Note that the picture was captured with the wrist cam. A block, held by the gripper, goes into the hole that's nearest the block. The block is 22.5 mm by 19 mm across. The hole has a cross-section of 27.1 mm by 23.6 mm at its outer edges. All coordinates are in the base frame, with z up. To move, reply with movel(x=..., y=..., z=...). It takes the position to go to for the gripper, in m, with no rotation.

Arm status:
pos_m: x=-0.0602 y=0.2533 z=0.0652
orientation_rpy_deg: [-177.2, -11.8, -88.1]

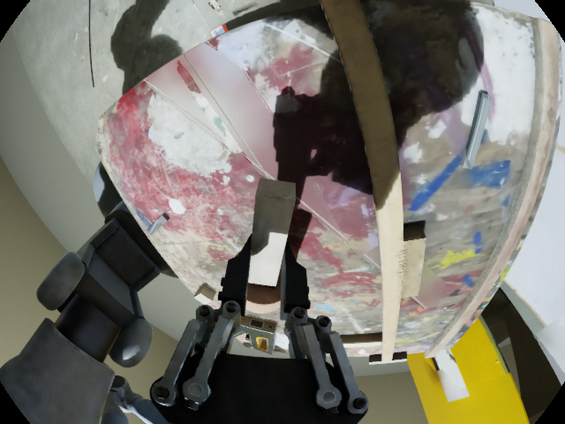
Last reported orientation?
[-177.2, -11.8, -88.1]
